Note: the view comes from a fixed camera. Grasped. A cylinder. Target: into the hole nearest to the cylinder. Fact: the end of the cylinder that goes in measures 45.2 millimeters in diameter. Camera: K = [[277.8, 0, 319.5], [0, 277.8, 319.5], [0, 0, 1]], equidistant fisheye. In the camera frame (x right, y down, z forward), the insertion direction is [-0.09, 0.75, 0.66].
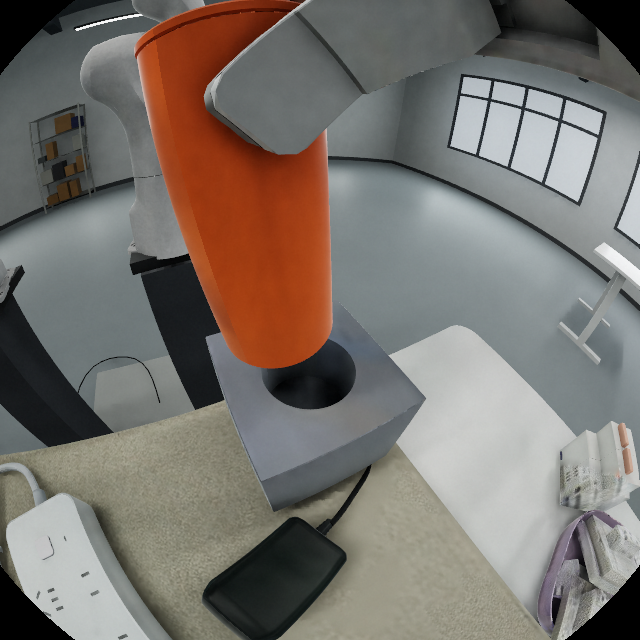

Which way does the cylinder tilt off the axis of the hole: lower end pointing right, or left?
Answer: right
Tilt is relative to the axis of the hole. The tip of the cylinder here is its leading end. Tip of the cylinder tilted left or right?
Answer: Right
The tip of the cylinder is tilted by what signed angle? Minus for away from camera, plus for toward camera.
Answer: -5°
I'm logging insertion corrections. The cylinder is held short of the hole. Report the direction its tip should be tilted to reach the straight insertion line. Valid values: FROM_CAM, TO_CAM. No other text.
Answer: TO_CAM
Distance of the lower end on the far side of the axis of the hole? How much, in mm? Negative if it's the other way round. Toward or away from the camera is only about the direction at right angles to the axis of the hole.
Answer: -4.8
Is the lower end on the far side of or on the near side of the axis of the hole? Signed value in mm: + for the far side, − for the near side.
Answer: -4.8
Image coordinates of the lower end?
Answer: (277, 323)
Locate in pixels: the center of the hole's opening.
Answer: (308, 368)
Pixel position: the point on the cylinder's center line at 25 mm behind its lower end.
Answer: (267, 275)
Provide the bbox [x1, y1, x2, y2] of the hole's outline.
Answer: [260, 334, 355, 409]
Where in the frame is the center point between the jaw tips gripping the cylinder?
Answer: (207, 128)
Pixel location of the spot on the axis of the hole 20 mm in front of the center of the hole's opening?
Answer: (311, 341)
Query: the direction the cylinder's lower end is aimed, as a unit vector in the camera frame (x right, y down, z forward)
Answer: [0.05, 0.69, 0.73]
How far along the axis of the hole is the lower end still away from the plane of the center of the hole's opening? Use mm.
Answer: 34.8 mm
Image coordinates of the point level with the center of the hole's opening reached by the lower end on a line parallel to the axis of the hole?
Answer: (278, 374)
